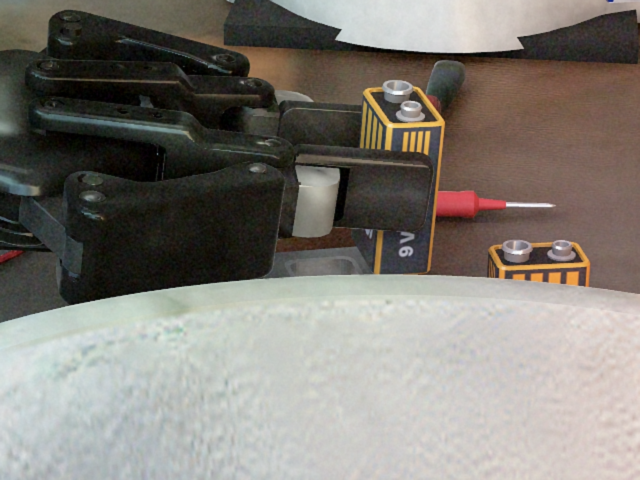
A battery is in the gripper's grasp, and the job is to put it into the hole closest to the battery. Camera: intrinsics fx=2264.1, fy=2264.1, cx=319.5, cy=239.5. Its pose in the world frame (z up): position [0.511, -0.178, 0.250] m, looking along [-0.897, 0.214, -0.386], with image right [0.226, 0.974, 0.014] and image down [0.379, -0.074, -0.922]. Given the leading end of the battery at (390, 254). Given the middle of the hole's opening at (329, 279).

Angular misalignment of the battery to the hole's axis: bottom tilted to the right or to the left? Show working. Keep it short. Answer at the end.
Bottom at (390, 254)
30 mm back along its center line: (399, 156)
If it were straight, that would be at (392, 152)
The difference has a component of 6.1 px to the right
At about 3.69 px/mm, that's 6.1 / 3.69 = 1.7 mm
Its top leans asin(1.7 / 30) = 3° that way, so its bottom points to the left
So: Left
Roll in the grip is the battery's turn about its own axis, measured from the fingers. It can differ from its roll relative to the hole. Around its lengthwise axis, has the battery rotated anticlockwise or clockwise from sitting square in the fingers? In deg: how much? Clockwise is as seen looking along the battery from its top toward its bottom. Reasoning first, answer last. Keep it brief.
Across its bottom, its midline runs from (360, 256) to (418, 252)
Square in the fingers, that would run from (360, 254) to (419, 254)
So it's rolled about 7° anticlockwise
So: Anticlockwise, 7 degrees
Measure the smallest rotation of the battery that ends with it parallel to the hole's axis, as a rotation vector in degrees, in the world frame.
[2, -4, 0]
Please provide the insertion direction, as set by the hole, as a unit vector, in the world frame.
[0.00, 0.00, -1.00]
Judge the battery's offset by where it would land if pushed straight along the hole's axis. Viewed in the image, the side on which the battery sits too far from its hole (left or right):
Right
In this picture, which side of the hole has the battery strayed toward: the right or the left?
It has strayed toward the right.
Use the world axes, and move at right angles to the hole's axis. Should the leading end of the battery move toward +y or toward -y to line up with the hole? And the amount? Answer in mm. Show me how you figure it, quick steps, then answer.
Move to the right ≈ -16.6 mm, along [0.25, 0.97, 0.00]
Move further from the camera ≈ -1.1 mm, along [-0.97, 0.25, 0.00]
y: -16.6 × 0.97 + -1.1 × 0.25 = -16.4 mm
So: -y, 16.4 mm
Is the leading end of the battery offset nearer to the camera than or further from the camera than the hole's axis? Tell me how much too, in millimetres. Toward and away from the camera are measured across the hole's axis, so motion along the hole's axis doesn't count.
Further, 1.1 mm
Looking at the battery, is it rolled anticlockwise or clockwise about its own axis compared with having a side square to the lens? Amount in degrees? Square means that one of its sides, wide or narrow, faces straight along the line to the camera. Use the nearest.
Anticlockwise, 19 degrees
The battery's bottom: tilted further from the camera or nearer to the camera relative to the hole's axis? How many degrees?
Further, 4 degrees
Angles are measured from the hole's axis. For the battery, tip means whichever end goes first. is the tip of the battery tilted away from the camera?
yes
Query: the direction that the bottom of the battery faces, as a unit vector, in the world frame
[-0.08, -0.04, -1.00]
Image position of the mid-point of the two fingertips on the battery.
(418, 169)
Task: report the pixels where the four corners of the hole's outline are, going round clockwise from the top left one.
(287, 262), (349, 258), (372, 296), (309, 301)
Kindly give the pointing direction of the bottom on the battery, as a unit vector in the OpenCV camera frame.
[-0.07, 0.89, 0.45]
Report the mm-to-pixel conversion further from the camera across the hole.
1.4
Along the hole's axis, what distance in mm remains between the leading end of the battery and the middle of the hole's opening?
7.5 mm
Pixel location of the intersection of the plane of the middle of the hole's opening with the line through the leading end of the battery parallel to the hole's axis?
(389, 279)
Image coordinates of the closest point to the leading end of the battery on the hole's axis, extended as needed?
(330, 254)
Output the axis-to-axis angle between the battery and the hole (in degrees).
5 degrees
